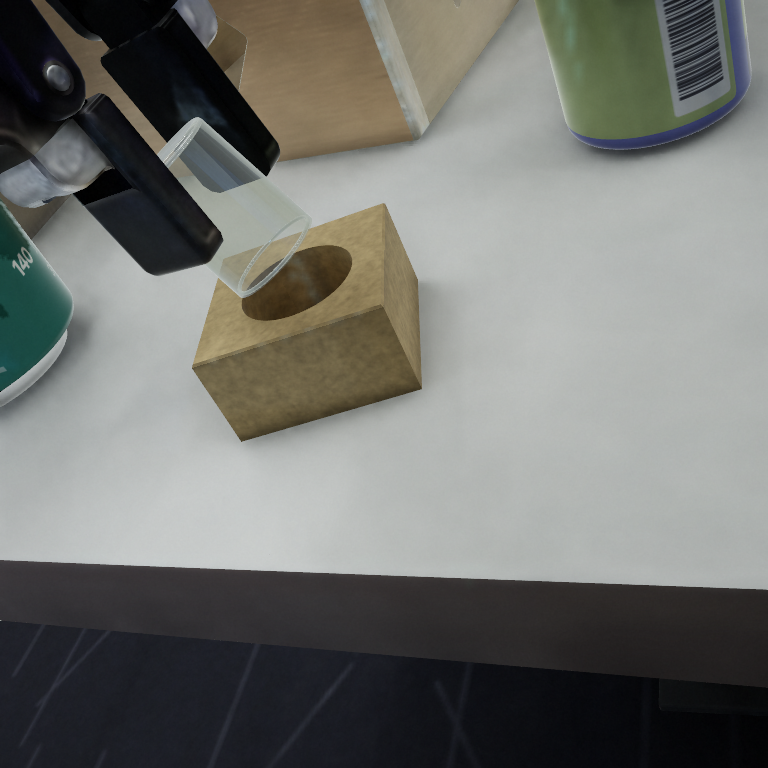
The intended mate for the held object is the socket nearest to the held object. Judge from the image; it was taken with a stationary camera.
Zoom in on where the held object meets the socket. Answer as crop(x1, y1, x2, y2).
crop(60, 110, 400, 450)
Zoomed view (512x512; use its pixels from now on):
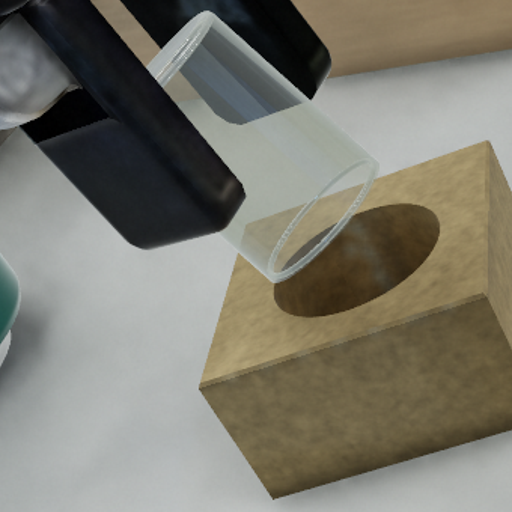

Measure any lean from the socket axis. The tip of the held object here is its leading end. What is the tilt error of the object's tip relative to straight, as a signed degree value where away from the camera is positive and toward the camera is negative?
-10°

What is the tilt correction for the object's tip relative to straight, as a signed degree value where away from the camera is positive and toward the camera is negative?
+10°

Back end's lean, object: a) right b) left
b

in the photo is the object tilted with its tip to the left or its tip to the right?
right

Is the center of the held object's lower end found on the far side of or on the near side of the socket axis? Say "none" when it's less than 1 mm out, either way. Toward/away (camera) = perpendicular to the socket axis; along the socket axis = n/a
none

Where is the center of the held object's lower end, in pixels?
(323, 220)

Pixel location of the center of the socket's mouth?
(355, 258)

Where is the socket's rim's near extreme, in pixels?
(377, 297)

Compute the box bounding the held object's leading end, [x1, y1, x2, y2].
[269, 159, 379, 282]

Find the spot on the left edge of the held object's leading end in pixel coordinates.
(269, 278)

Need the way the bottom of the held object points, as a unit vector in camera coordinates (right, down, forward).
[0.69, 0.60, 0.42]

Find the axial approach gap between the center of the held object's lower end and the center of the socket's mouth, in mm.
8.1 mm

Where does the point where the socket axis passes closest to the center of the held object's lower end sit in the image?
(332, 215)

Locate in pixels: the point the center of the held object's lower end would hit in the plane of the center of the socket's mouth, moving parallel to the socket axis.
(346, 263)

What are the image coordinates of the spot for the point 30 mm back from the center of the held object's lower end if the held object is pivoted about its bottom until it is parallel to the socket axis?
(226, 41)
